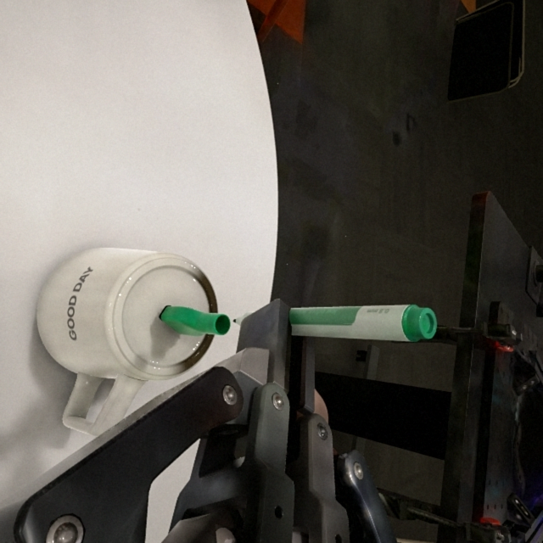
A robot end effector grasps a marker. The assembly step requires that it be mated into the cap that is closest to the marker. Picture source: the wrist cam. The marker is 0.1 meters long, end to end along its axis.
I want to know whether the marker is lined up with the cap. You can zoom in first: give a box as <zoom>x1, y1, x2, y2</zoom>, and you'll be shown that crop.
<zoom>170, 260, 270, 360</zoom>
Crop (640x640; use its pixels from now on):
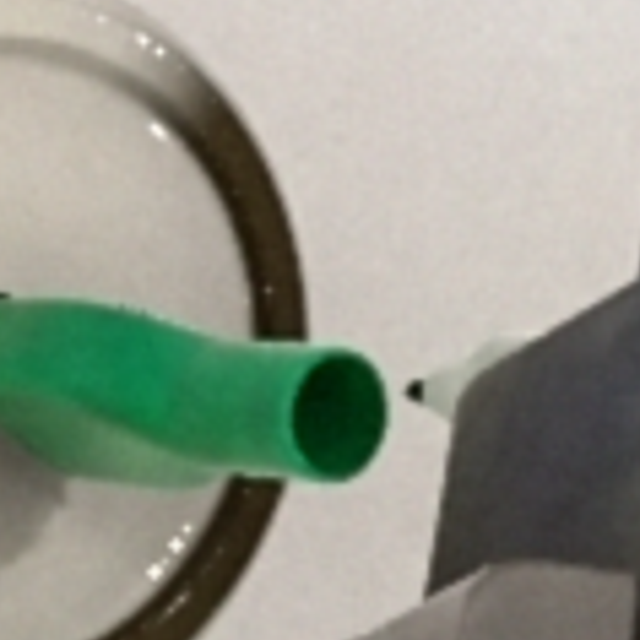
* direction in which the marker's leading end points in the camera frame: [-0.61, 0.09, 0.79]

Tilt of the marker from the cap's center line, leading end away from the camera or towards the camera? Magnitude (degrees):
Hard to tell from this view: probably between 12.0° towards and 19.0° away. I'd look again from closer, or from another side.
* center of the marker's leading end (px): [402, 391]
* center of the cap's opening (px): [338, 415]
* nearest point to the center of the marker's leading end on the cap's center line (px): [466, 426]

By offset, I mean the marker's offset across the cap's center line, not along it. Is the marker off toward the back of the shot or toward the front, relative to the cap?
Toward the front

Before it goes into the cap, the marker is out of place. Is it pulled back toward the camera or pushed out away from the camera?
Pulled back
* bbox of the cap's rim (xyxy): [291, 355, 385, 475]
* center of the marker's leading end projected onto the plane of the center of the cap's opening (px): [275, 381]
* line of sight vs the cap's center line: 38.2°
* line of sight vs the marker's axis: 32.2°

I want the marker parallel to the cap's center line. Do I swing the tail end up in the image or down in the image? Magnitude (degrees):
1.8° down
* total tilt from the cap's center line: 7.6°
